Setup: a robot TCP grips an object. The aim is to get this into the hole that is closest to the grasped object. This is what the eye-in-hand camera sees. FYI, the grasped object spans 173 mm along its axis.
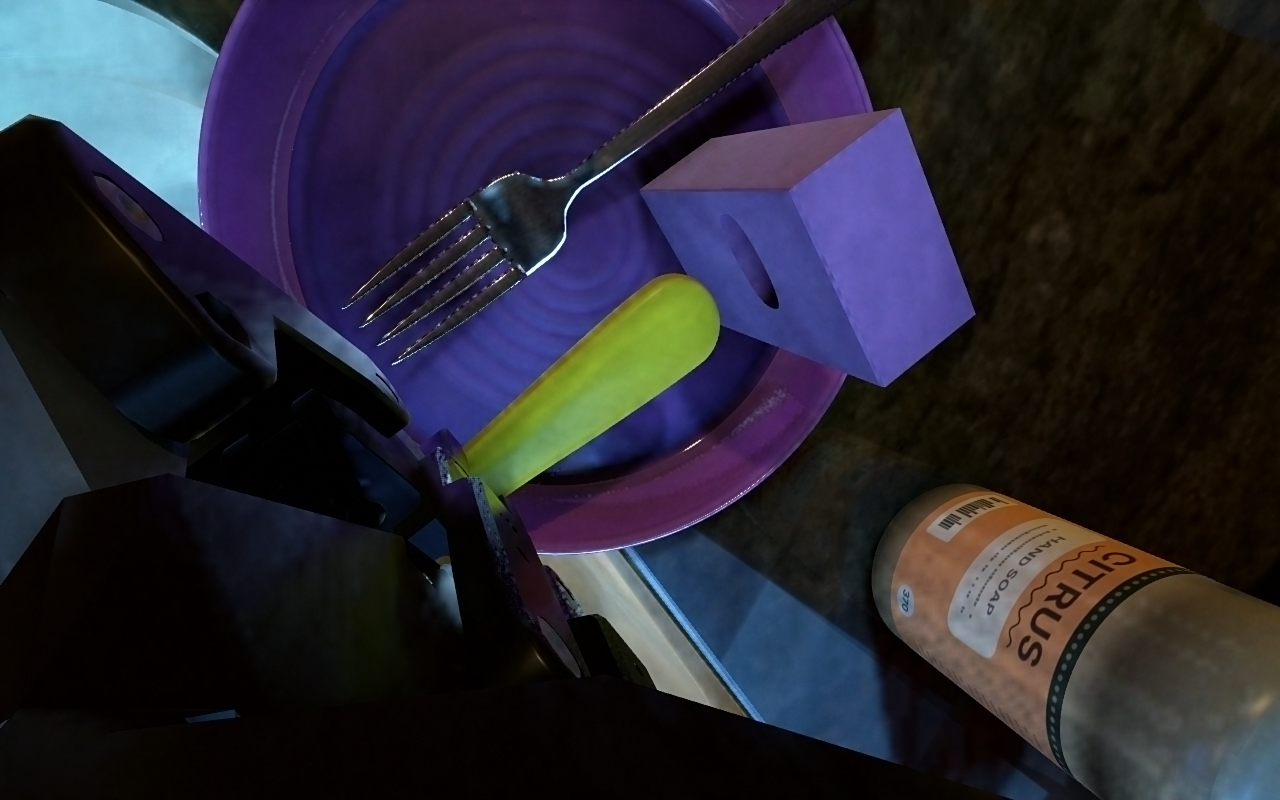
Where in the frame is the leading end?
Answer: (711, 295)

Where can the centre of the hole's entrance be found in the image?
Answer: (749, 262)

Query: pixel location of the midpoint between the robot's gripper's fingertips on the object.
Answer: (443, 498)

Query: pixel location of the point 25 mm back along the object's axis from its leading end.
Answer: (625, 361)

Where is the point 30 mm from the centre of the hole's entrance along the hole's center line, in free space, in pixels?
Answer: (651, 336)

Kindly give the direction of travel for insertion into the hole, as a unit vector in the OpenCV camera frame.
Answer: [0.79, -0.60, 0.12]

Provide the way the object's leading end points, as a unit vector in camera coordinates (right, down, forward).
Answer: [0.78, -0.61, 0.11]

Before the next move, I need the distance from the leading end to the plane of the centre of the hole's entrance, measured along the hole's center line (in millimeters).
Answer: 14.2

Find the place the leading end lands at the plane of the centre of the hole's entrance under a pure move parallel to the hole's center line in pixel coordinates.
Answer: (758, 260)

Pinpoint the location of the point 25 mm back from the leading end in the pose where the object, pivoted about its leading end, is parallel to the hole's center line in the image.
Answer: (625, 360)

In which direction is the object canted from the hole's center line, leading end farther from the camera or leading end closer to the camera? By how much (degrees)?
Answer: 0°

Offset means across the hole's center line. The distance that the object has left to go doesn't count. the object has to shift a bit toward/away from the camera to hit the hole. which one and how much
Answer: away, 5.3 mm

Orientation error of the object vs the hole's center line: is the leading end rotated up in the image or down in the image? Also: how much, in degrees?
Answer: 1° up
